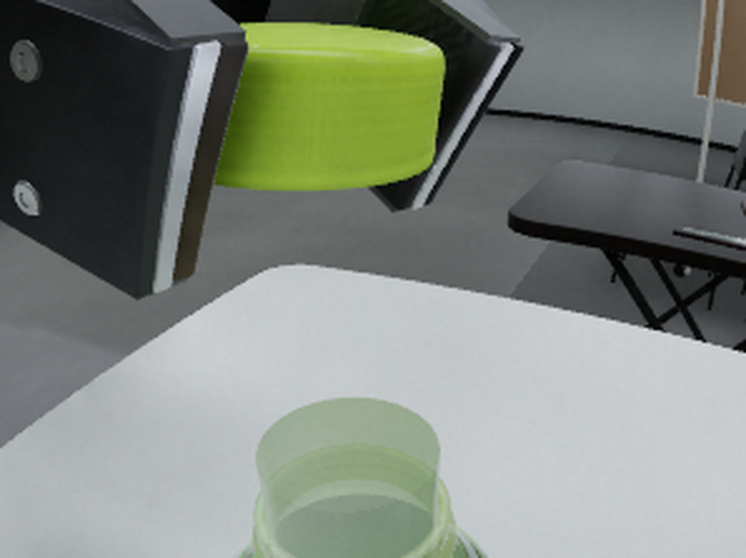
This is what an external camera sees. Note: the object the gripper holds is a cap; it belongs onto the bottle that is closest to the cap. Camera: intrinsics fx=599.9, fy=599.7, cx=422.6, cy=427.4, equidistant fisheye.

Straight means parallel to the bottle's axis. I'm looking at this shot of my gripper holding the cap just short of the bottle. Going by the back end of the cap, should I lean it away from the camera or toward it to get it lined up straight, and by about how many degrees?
Away from the camera, 7°

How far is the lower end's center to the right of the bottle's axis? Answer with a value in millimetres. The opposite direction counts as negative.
-4.1

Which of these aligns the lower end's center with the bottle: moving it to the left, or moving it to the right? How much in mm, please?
4.1 mm right

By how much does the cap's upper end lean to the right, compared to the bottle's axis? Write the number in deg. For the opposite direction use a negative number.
5

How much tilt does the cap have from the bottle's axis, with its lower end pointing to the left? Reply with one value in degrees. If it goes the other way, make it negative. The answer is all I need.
5

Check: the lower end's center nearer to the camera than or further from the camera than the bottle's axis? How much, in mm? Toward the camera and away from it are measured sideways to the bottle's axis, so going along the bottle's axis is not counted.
0.7 mm further

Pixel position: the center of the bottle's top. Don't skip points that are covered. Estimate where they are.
(347, 447)

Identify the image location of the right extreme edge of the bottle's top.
(439, 439)

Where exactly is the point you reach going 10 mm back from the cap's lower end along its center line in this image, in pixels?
(299, 54)

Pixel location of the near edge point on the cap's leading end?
(289, 191)

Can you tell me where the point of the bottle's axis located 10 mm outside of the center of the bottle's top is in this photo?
(343, 386)

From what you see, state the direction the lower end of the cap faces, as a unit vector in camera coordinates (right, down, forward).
[-0.13, 0.73, 0.67]

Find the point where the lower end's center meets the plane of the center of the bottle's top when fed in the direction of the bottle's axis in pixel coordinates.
(317, 447)

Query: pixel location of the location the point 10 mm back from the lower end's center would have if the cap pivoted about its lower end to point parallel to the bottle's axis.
(291, 53)

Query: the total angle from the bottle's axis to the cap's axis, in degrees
9
